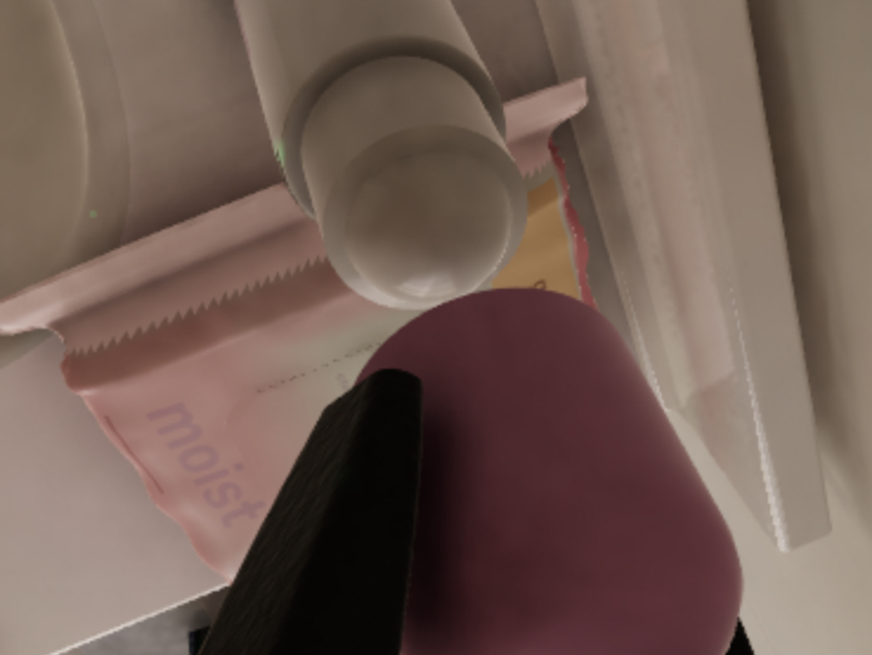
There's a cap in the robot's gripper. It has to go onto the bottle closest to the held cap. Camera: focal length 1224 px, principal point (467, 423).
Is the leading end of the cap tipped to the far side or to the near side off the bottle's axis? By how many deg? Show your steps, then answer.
If it were straight, the cap would be seen about 42° from end-on
It's seen about 42° from end-on
Its tail end leans 42 - 42 = 0°
Answer: 0°
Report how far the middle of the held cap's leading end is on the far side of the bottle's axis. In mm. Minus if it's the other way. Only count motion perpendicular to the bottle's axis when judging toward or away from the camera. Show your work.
Leading end at (491, 413), bottle at (444, 263)
Gap along the axis ≈ 28.7 mm
Pushed straight on, it lands at (440, 285)
Its miss has a component of 19.2 px to the far side
Scale that way ≈ 5.94 px/mm
Offset = 19.2 / 5.94 = 3.2 mm
Answer: 3.2
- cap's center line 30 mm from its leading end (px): (563, 591)
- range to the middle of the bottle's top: 17.0 cm
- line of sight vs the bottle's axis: 35°
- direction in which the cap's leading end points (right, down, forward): [-0.24, -0.62, 0.75]
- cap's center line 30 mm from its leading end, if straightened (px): (562, 592)
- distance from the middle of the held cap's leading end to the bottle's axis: 3.6 mm
